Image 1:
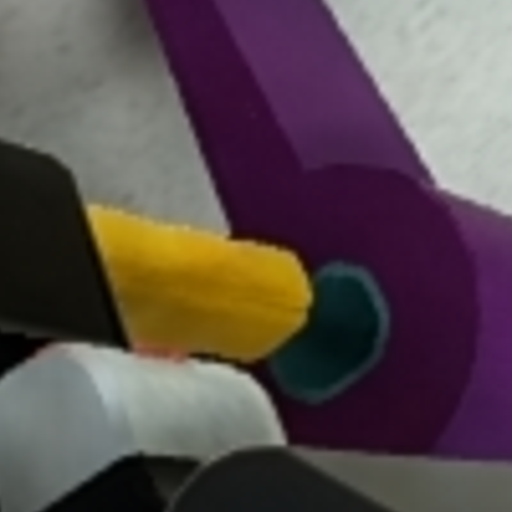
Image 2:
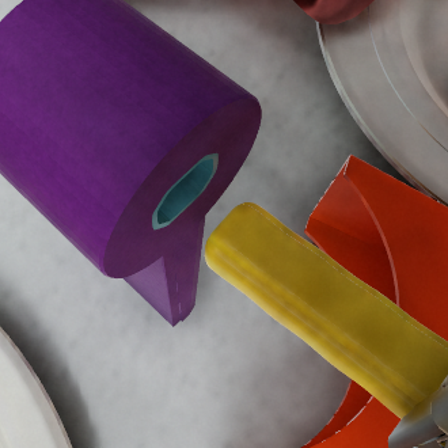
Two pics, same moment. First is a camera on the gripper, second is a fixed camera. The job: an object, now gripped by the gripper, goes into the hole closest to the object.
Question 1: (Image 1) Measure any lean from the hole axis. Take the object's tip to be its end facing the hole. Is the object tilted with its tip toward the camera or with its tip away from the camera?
It's tilted 3° with its tip toward the camera.

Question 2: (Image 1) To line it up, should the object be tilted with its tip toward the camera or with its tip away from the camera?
Tilt it 3° with its tip away from the camera.

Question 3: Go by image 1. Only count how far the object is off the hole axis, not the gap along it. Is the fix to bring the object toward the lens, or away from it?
Toward the lens, 1.7 mm.

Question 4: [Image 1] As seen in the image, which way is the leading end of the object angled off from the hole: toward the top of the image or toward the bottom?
top

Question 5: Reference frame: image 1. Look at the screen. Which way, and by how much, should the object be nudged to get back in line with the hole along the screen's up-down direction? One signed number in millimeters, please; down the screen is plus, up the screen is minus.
+1.5 mm

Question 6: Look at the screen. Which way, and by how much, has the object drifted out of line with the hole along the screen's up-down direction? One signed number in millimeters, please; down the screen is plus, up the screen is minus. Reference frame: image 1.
-1.5 mm

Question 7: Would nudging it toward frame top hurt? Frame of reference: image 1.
Yes
